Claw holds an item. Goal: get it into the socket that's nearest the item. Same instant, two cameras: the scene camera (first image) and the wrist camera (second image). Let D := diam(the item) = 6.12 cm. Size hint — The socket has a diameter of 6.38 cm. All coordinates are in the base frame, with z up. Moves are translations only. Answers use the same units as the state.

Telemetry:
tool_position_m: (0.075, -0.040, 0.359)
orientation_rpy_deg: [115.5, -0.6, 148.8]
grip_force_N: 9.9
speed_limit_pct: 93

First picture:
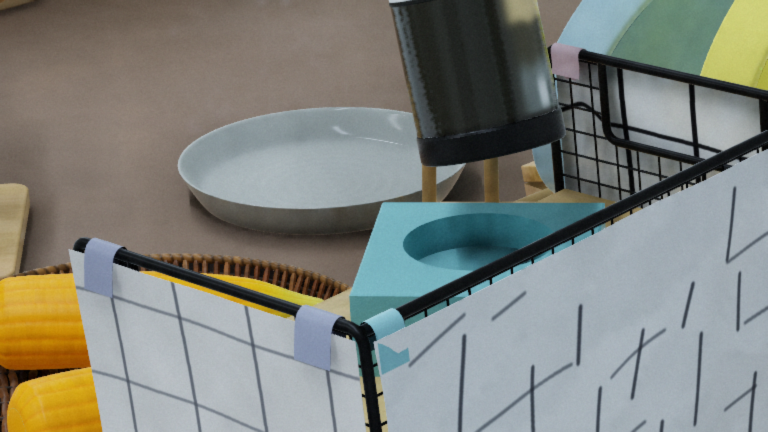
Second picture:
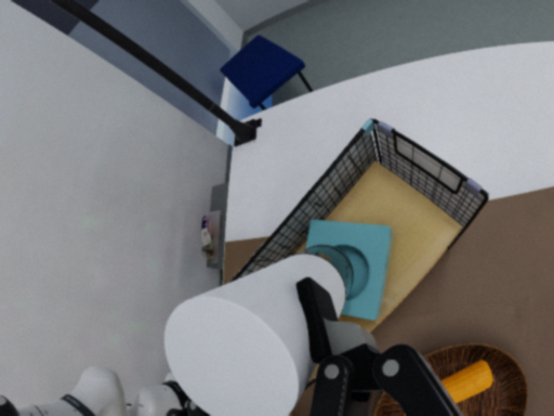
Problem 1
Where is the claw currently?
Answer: (0.075, -0.040, 0.359)

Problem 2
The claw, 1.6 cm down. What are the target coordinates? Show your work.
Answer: Now at (0.075, -0.040, 0.359)
Move by (0.000, 0.000, -0.016)
x: 0.075 + 0.000 = 0.075
y: -0.040 + 0.000 = -0.040
z: 0.359 - 0.016 = 0.343
=> (0.075, -0.040, 0.343)

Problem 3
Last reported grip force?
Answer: 9.9 N
